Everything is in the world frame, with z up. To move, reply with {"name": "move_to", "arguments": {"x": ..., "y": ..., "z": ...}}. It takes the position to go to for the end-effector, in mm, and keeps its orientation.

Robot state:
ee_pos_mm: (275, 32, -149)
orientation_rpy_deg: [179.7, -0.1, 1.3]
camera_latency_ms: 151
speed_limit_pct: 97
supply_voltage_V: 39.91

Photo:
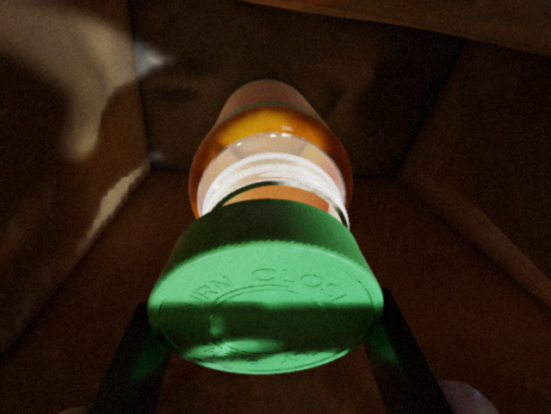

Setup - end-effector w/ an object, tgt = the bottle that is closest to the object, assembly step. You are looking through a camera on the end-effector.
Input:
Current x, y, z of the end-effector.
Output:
(275, 32, -149)
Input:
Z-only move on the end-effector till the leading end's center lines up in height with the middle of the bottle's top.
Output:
{"name": "move_to", "arguments": {"x": 275, "y": 32, "z": -161}}
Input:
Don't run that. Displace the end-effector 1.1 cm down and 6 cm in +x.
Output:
{"name": "move_to", "arguments": {"x": 335, "y": 32, "z": -160}}
